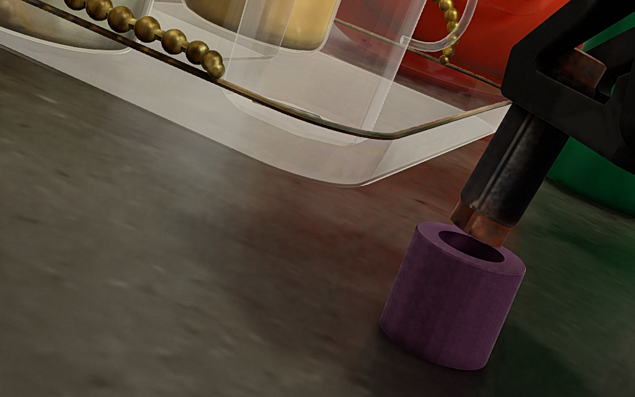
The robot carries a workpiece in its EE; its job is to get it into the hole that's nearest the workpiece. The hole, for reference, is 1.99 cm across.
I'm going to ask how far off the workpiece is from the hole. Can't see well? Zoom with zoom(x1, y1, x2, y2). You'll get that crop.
zoom(310, 0, 600, 290)
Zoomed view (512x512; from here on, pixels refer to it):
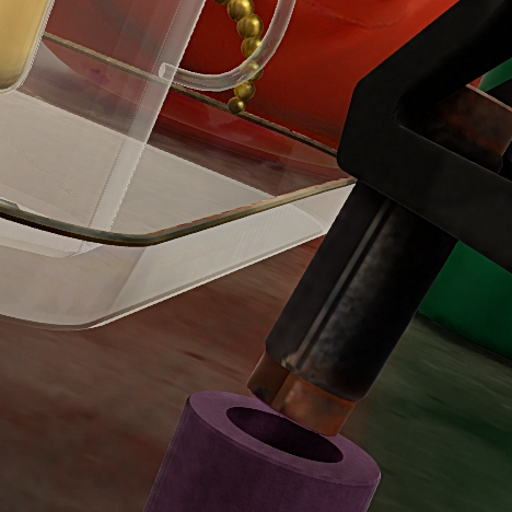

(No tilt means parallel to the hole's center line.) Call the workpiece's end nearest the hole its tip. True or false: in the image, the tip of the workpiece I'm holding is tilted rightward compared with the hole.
False

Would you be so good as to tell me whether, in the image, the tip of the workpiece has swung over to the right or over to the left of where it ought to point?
It has swung 8° over to the left.
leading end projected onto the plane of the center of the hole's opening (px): (281,432)
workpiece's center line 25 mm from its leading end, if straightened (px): (348,267)
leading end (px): (289,412)

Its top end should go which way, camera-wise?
Toward the camera.

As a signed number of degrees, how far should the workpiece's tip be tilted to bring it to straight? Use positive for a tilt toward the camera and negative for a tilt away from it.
-5°
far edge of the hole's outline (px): (290,420)
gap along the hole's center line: 3.7 mm
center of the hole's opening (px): (284,434)
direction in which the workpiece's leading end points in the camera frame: [-0.47, 0.86, 0.20]
